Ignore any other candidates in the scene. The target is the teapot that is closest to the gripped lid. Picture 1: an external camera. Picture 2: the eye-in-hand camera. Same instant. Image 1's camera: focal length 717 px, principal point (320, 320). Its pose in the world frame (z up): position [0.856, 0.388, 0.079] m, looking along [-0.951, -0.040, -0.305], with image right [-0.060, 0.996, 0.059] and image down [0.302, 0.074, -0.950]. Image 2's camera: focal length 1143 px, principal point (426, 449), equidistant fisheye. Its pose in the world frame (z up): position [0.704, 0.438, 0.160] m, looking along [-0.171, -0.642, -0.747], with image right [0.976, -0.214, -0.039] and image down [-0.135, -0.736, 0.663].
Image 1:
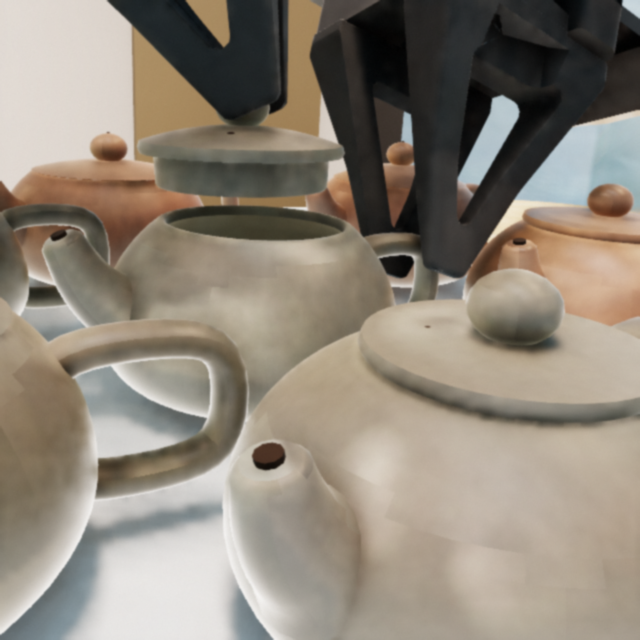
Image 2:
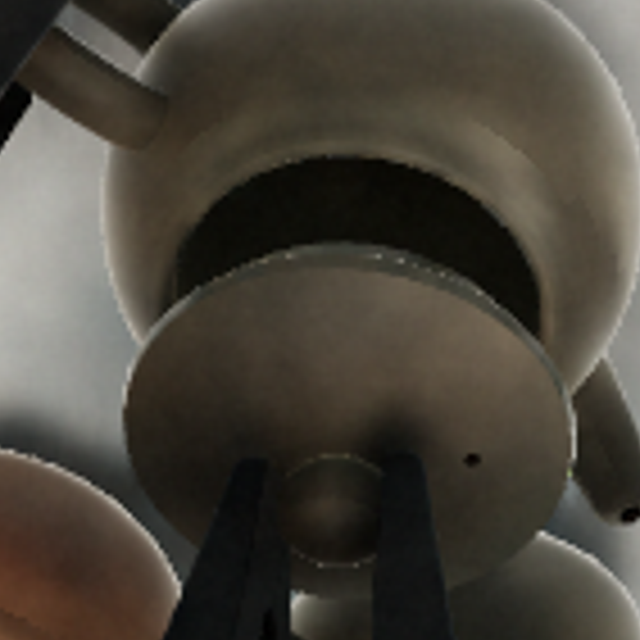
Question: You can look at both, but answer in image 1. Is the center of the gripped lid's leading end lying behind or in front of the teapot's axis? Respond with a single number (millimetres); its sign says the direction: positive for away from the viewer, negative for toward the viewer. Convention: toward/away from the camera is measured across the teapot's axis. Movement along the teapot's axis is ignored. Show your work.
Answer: Image 1: leading end at (242, 186), teapot at (256, 222)
Image 2: leading end at (353, 393), teapot at (355, 322)
Let g be the gap along the axis, d the offset away from image 1's camera, and s the offset to the right in image 1
s ≈ -3.9 mm
In image 1 it looks 9.0 mm out along the axis: 0.98 g + 0.18 d = 9.0
In image 2 it looks 1.1 mm across the axis (right is positive): -0.86 d - 0.5 s = 1.1
Solving: g = 9.0 mm, d = 1.0 mm
So: 1.0
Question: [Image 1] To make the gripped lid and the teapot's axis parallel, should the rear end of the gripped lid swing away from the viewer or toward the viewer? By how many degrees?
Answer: toward, 1 degree
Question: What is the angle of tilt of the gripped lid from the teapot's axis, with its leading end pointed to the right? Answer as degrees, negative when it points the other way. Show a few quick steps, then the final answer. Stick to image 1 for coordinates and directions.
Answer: Leading end at (242, 186)
10 mm back along its center line: (242, 146)
If it were straight, that would be at (243, 146)
The difference has a component of 1.0 px to the left
At about 4.01 px/mm, that's 1.0 / 4.01 = 0.2 mm
Its rear end leans asin(0.2 / 10) = 1° that way, so its leading end points to the right
So: 1
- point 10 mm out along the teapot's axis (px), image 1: (257, 183)
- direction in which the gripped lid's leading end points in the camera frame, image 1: [-0.03, 0.95, 0.30]
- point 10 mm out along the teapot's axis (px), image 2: (347, 372)
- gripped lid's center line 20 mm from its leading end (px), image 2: (336, 516)
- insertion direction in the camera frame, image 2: [0.04, -0.66, 0.75]
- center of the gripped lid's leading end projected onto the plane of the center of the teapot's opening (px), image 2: (359, 349)
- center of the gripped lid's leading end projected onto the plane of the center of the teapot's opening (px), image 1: (241, 220)
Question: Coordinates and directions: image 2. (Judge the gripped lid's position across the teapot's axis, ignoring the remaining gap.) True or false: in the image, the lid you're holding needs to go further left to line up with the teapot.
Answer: True
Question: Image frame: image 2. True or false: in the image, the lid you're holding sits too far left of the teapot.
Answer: False
